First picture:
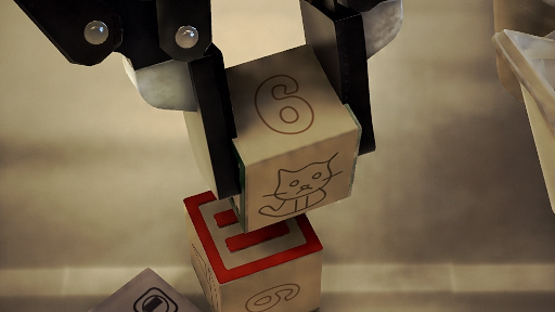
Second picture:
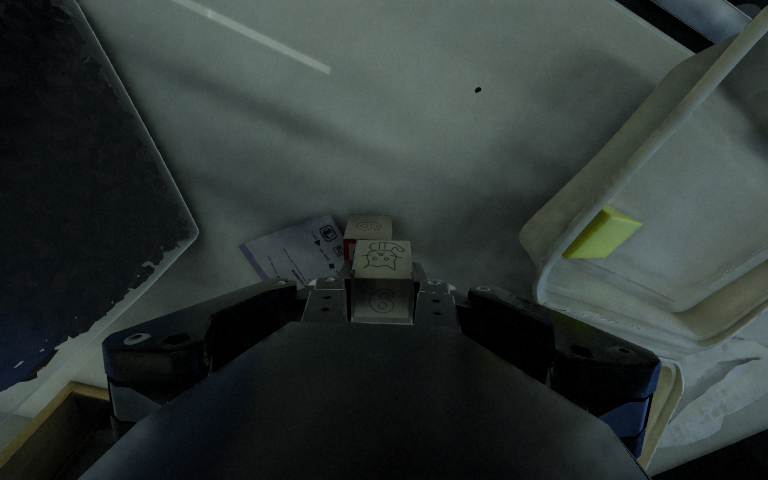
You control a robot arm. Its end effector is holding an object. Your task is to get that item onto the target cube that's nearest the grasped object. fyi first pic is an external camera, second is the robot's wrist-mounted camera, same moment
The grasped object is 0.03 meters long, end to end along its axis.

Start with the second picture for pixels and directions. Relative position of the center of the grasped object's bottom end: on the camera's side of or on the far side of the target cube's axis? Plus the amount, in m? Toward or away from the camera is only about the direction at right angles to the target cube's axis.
0.007 m to the camera's side
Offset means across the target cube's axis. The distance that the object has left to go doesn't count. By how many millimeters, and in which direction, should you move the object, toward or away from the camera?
7 mm away from the camera
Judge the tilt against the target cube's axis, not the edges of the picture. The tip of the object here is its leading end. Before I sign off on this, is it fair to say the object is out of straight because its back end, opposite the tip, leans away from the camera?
Yes
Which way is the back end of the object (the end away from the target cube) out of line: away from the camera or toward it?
Away from the camera
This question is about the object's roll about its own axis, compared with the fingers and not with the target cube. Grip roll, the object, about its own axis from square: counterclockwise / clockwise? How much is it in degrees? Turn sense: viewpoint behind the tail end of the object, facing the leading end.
1° counterclockwise
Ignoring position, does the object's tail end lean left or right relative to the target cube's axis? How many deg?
1° right
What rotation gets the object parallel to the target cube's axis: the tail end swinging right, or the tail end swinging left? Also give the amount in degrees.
1° left
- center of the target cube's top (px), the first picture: (251, 222)
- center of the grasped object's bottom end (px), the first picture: (276, 171)
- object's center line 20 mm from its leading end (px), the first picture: (278, 126)
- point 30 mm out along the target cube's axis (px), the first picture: (248, 150)
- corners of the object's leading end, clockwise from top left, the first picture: (203, 147), (304, 114), (351, 197), (244, 234)
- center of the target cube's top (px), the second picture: (367, 259)
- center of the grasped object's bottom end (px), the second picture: (383, 259)
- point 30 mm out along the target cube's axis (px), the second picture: (363, 293)
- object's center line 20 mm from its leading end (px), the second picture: (382, 284)
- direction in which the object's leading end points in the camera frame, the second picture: [0.02, -0.61, 0.79]
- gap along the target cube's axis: 0.009 m
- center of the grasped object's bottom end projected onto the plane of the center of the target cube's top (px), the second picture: (383, 251)
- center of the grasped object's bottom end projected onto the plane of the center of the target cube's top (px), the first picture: (276, 192)
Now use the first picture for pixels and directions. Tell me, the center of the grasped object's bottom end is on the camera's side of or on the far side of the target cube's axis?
far side
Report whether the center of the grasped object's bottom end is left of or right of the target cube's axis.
right
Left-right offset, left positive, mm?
-7 mm
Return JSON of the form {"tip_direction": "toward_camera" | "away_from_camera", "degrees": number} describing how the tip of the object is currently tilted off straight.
{"tip_direction": "away_from_camera", "degrees": 4}
